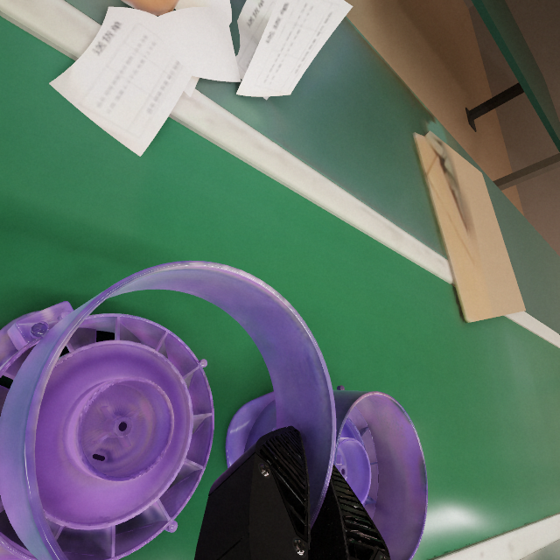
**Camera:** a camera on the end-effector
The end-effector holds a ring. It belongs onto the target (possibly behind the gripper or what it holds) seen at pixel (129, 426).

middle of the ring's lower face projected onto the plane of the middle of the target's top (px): (137, 419)
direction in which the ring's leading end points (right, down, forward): [-0.60, 0.30, 0.74]
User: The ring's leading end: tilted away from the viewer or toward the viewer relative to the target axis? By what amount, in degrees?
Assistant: 5° away
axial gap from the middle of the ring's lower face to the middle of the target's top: 35 mm
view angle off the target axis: 22°
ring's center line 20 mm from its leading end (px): (186, 416)
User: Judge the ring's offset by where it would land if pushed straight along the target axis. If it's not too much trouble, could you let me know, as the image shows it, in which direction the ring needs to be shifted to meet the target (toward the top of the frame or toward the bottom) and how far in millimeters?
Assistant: Toward the bottom of the frame, 4 mm
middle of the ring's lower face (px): (168, 417)
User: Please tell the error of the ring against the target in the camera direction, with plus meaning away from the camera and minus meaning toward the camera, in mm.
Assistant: +3 mm
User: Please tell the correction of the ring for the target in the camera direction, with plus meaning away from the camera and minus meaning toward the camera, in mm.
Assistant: -3 mm
